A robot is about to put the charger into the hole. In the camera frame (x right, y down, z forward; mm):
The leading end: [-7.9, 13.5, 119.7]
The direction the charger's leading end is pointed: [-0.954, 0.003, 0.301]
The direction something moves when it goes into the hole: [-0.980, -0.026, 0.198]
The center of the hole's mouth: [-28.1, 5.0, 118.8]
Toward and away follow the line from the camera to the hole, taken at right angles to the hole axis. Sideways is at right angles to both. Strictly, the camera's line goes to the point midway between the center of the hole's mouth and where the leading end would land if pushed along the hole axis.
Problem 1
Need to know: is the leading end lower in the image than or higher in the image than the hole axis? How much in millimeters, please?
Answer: 7 mm lower

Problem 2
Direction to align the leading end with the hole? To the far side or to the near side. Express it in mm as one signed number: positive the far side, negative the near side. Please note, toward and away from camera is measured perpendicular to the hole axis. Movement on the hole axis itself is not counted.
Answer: -6

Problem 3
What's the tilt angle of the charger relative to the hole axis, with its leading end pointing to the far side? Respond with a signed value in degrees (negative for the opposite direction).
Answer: 6

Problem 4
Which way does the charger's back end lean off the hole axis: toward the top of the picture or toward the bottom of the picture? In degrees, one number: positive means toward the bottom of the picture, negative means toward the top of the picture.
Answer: -1
